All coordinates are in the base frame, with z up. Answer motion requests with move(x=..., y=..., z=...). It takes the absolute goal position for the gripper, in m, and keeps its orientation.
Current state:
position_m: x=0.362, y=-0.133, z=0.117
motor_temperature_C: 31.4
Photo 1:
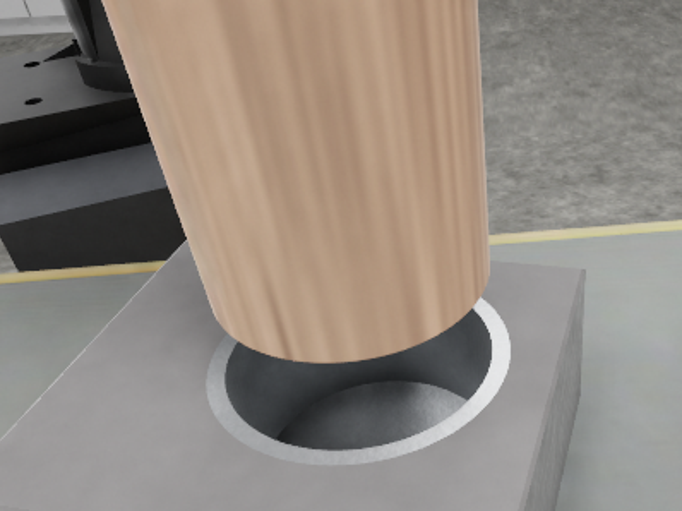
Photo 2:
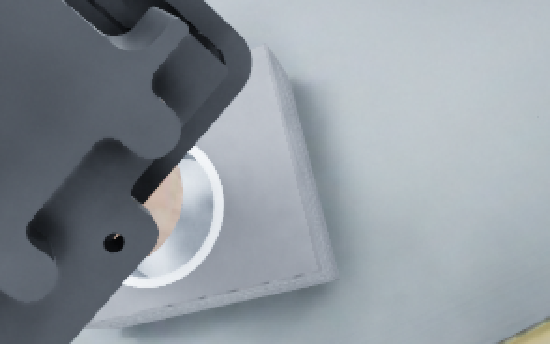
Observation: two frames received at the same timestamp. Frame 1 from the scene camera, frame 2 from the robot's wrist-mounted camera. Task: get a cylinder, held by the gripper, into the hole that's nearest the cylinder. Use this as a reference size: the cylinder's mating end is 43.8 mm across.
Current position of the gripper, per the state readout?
x=0.362, y=-0.133, z=0.117
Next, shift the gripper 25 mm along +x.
move(x=0.387, y=-0.133, z=0.117)
